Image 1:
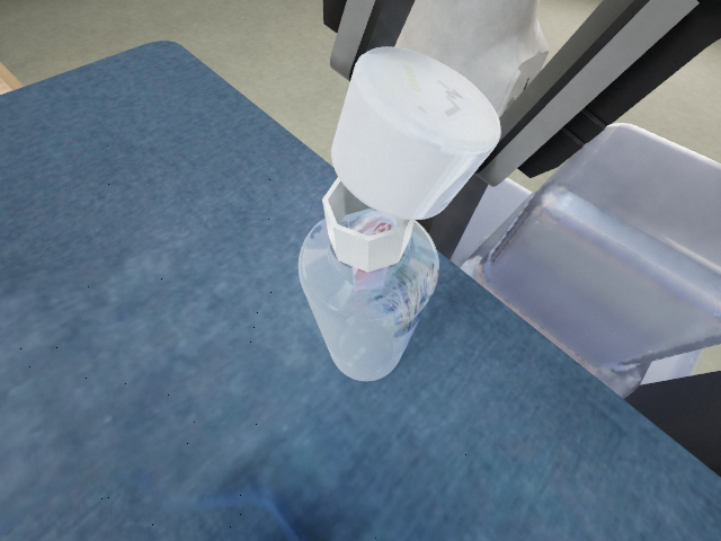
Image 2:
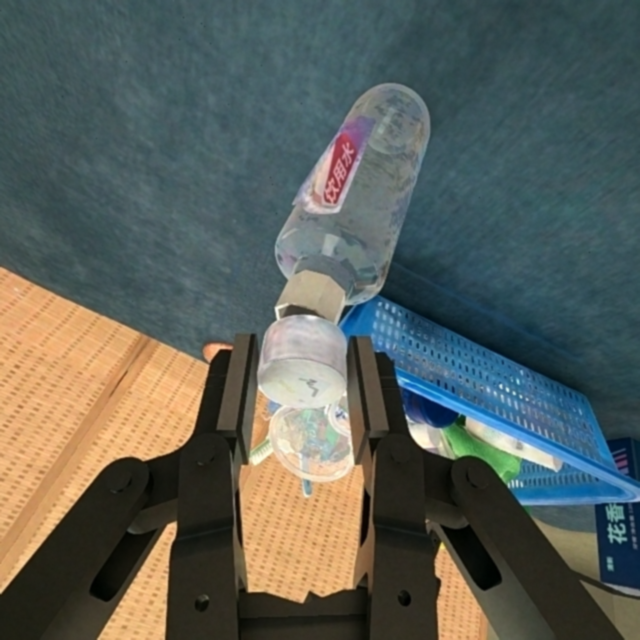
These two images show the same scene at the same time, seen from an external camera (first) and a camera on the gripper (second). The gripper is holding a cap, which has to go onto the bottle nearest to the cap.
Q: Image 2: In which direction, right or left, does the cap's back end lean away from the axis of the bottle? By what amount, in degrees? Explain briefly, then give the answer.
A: Leading end at [305, 341]
20 mm back along its center line: [301, 383]
If it were straight, that would be at [287, 385]
The difference has a component of 12.0 px right
At about 2.72 px/mm, that's 12.0 / 2.72 = 4.4 mm
Its back end leans asin(4.4 / 20) = 13° that way, so its leading end points left
=> Right, 13 deg

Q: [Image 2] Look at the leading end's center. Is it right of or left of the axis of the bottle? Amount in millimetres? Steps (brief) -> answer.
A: Leading end at [305, 341], bottle at [303, 322]
Gap along the axis ≈ 9.8 mm
Pushed straight on, it lands at [313, 321]
Its miss has a component of 9.2 px right
Scale that way ≈ 2.38 px/mm
Offset = 9.2 / 2.38 = 3.9 mm
=> Right, 3.9 mm

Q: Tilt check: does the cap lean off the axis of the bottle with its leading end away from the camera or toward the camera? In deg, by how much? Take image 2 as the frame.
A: Away, 13 deg

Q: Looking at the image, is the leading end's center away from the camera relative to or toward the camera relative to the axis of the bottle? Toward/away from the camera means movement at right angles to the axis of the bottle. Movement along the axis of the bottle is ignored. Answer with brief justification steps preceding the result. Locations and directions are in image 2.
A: Image 2: leading end at [305, 341], bottle at [303, 322]
Image 1: leading end at [392, 172], bottle at [369, 200]
Let g be the gap along the axis, d the offset away from image 2's camera, and s the offset to the right in image 2
s ≈ 3.9 mm
In image 2 it looks 6.5 mm out along the axis: 0.87 g + 0.5 d - 0.01 s = 6.5
In image 1 it looks 7.3 mm out along the axis: 0.67 g - 0.6 d - 0.44 s = 7.3
Solving: g = 9.8 mm, d = -4.0 mm
=> Toward
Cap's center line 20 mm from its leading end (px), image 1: [431, 98]
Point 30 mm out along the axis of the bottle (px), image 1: [374, 96]
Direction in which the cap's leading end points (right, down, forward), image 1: [-0.32, 0.49, 0.81]
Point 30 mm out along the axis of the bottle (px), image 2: [276, 385]
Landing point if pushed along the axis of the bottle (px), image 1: [388, 198]

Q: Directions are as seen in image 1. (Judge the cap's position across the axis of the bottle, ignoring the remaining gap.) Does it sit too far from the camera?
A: Yes.

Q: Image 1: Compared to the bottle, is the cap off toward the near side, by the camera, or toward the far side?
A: Toward the far side, 1.2 mm.

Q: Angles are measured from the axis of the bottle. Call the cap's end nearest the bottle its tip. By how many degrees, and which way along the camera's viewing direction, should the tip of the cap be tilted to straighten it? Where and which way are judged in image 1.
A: 4° away from the camera

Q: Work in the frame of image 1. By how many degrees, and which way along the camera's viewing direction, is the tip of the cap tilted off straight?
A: 4° toward the camera
